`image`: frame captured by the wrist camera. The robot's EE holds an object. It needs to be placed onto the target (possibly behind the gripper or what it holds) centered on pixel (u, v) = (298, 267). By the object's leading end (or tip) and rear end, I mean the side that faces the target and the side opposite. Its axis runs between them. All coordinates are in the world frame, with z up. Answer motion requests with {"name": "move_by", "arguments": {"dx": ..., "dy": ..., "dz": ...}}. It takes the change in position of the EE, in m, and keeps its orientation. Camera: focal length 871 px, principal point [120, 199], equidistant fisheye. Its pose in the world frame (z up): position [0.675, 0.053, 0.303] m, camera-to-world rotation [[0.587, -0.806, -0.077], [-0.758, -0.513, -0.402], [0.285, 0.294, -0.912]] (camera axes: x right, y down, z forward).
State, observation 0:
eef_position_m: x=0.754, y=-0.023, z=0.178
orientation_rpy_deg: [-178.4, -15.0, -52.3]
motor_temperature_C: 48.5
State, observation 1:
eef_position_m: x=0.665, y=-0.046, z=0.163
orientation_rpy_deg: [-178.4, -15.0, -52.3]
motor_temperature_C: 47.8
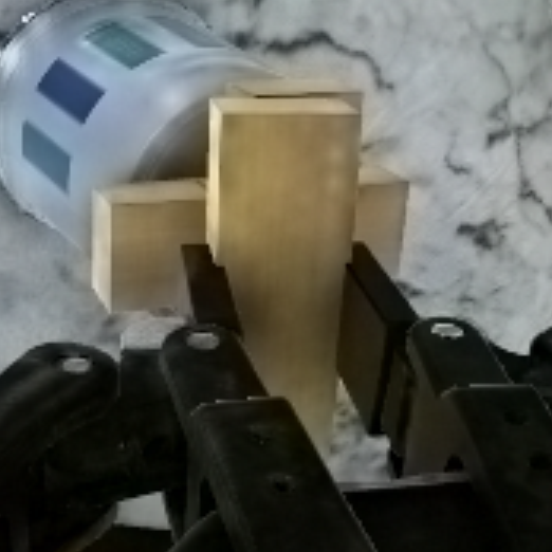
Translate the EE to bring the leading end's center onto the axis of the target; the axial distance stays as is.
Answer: {"name": "move_by", "arguments": {"dx": 0.006, "dy": -0.009, "dz": 0.000}}

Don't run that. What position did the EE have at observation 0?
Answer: x=0.754, y=-0.023, z=0.178

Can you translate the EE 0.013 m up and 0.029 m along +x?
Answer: {"name": "move_by", "arguments": {"dx": 0.029, "dy": 0.000, "dz": 0.013}}

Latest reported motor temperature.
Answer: 47.8 C
